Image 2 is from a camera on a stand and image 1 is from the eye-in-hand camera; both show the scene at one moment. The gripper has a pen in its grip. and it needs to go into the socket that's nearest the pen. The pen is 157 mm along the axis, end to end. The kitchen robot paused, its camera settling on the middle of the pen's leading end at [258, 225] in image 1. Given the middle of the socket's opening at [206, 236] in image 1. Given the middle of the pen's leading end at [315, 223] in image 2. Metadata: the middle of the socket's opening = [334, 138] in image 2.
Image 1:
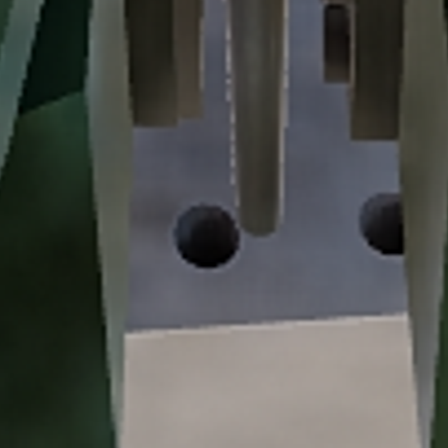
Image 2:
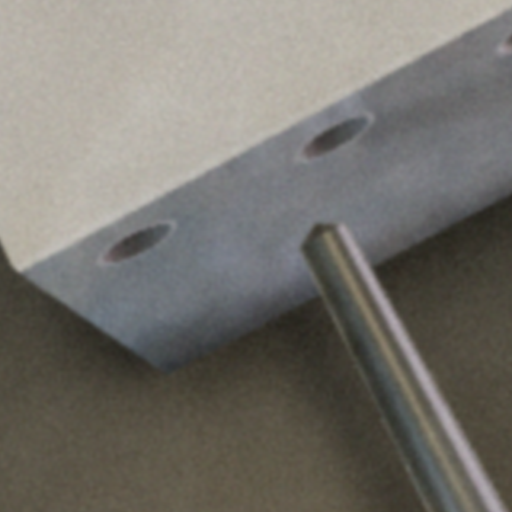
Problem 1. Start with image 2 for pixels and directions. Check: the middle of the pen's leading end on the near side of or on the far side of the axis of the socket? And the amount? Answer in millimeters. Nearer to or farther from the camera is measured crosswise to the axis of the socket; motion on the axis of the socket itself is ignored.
near side, 2.9 mm
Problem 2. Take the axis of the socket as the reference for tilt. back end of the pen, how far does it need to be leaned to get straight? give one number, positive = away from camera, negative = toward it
-11°
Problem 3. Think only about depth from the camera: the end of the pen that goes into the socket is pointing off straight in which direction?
Toward the camera
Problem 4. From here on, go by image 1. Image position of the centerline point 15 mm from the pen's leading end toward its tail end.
[257, 90]
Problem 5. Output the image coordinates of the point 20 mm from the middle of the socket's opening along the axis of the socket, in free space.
[207, 96]
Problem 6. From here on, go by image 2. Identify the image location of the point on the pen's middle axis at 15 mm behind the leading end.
[413, 409]
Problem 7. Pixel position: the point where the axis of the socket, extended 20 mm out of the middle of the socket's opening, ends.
[463, 378]
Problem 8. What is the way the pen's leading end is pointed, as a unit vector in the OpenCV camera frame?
[-0.47, -0.88, -0.02]
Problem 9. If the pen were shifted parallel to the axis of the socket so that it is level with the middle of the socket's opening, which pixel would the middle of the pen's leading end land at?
[279, 155]
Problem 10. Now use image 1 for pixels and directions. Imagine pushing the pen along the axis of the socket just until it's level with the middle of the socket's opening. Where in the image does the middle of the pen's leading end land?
[257, 263]
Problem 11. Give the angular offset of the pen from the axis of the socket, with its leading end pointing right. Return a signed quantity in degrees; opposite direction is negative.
1
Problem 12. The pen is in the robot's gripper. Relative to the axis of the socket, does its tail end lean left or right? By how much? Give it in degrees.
left, 1°
